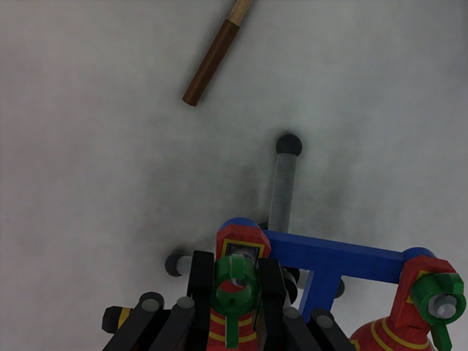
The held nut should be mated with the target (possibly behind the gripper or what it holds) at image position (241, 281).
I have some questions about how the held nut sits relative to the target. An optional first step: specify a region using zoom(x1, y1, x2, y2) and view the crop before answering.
zoom(200, 240, 300, 340)
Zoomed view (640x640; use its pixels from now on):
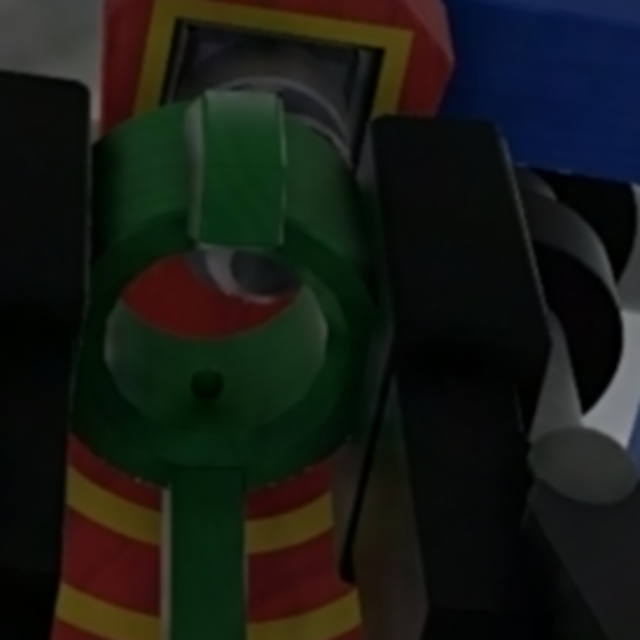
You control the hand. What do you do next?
Tilt the held nut's rear end 2° farther from the camera, pivoting on its leading end. Move the held nut 3 mm right and 5 mm farther from the camera. Then push it straight on.
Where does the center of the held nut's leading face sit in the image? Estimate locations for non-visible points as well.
(208, 235)
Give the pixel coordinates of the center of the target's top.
(267, 267)
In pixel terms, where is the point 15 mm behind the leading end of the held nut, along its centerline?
(220, 404)
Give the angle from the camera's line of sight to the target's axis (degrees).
37°
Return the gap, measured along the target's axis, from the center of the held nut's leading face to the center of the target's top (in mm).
3 mm
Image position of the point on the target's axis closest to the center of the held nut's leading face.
(269, 304)
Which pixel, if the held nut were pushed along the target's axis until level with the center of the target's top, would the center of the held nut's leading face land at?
(206, 199)
